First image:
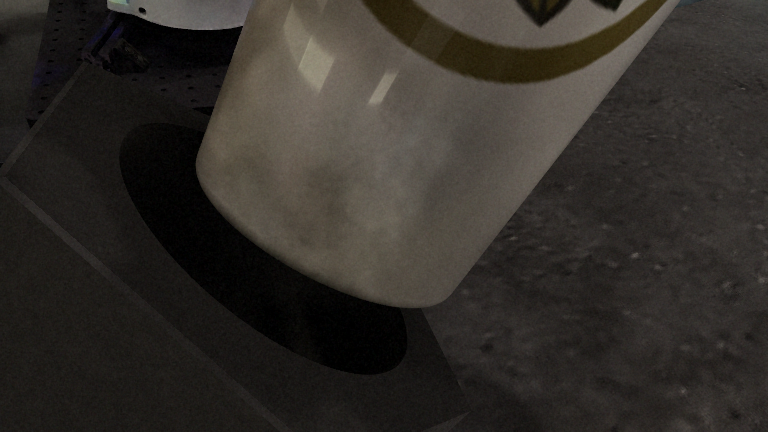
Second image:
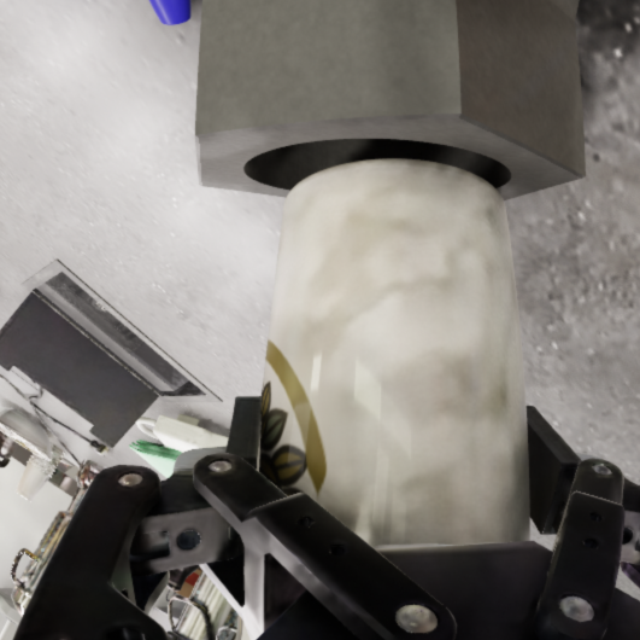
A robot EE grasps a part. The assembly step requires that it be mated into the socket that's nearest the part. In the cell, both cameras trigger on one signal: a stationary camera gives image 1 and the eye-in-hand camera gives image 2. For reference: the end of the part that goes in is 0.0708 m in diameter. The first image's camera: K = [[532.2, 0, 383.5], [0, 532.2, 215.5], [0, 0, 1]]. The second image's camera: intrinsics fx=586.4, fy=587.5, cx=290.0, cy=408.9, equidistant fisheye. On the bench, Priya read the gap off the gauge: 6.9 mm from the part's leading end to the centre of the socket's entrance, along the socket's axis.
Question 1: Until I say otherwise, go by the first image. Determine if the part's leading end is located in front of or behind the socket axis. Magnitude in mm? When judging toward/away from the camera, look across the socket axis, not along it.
behind, 6.6 mm

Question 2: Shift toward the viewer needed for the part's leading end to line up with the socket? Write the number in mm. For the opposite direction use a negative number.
6.6

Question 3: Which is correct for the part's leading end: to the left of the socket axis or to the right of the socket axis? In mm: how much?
right, 6.0 mm

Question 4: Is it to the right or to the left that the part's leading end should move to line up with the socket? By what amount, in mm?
left, 6.0 mm

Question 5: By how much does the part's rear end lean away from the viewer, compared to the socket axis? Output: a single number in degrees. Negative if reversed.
-2

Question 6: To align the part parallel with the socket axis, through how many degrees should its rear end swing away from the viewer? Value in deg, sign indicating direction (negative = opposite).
2

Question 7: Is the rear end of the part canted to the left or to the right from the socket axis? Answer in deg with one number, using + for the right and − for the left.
-12

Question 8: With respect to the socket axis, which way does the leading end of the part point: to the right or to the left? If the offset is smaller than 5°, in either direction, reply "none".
right
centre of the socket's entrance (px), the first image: [282, 237]
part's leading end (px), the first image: [327, 225]
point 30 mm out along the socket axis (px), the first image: [369, 138]
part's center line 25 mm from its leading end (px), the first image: [378, 133]
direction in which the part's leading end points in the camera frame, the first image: [-0.49, 0.83, 0.26]
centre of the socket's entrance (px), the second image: [377, 174]
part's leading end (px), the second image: [394, 202]
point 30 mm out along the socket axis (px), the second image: [376, 277]
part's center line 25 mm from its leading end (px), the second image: [395, 282]
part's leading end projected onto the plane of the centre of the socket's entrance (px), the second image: [394, 180]
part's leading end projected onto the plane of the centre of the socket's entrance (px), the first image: [308, 246]

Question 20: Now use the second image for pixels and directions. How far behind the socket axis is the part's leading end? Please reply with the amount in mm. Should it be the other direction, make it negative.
7.4
